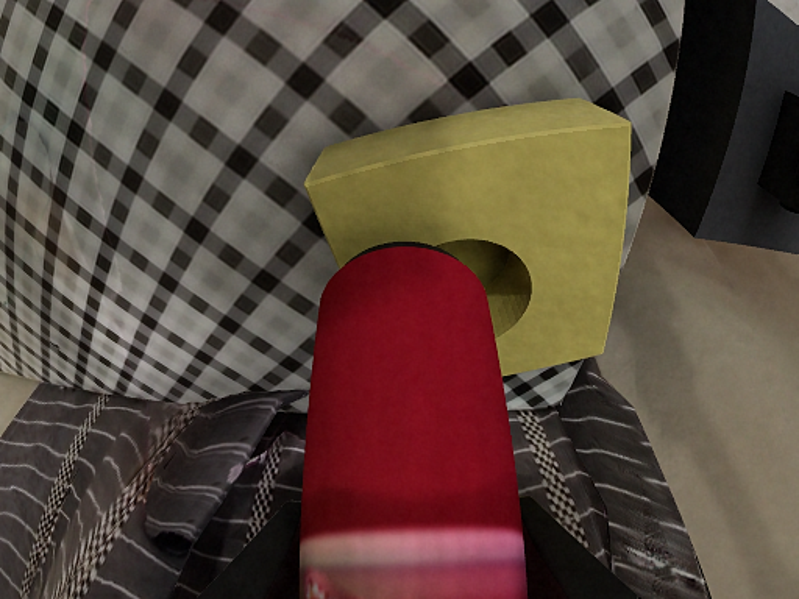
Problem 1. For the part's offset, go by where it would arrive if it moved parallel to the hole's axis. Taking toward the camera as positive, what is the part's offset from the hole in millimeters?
13 mm
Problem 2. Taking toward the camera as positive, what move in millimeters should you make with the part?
-13 mm
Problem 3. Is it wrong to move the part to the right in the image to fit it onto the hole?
No
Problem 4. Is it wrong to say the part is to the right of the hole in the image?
Yes
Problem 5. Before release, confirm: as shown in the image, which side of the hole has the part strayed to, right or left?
Left
